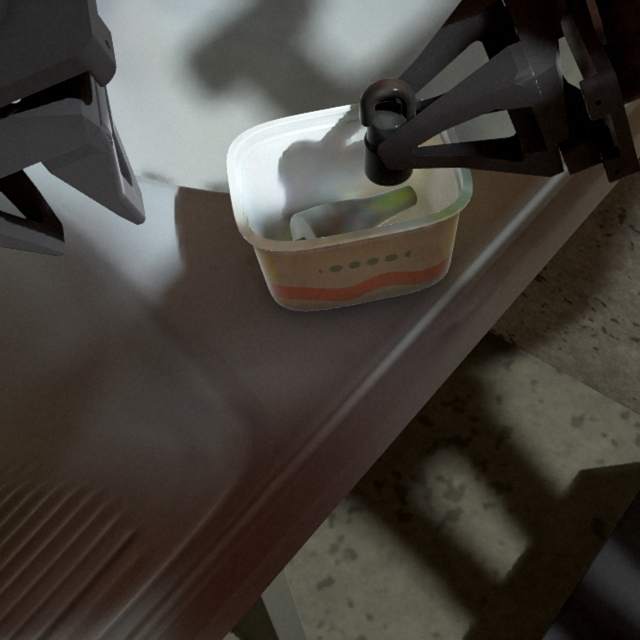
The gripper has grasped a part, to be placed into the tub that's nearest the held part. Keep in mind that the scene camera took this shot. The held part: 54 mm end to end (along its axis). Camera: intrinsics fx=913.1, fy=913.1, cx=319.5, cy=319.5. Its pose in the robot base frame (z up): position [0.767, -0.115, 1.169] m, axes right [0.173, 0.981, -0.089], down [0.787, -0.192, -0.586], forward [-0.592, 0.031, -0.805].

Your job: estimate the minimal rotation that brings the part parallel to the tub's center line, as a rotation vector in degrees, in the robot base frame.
[1, 0, 0]
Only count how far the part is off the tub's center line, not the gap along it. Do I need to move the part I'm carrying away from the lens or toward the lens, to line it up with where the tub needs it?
I need to move it away from the lens.
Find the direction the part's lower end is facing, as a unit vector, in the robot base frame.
[-0.01, -0.02, -1.00]
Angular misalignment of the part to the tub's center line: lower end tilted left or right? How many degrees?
0.9 deg left
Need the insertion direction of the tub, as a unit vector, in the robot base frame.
[0.00, 0.00, -1.00]
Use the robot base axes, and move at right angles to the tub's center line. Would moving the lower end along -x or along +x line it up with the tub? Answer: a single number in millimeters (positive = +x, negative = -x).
-8.6
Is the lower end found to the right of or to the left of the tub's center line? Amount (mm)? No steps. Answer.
20.6 mm right
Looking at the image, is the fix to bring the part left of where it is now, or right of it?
The fix is to bring it left.
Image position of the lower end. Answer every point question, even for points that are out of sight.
[388, 170]
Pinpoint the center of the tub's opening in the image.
[346, 168]
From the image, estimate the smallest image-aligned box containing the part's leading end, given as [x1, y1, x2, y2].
[364, 152, 413, 187]
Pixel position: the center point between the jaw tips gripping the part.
[377, 140]
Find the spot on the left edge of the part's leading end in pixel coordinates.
[364, 171]
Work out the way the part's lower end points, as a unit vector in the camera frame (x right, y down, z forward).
[0.07, 0.58, 0.81]
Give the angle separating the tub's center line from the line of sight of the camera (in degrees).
45.5
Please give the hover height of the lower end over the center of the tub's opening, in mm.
2.3
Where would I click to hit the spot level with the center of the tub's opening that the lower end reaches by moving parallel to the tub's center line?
[388, 173]
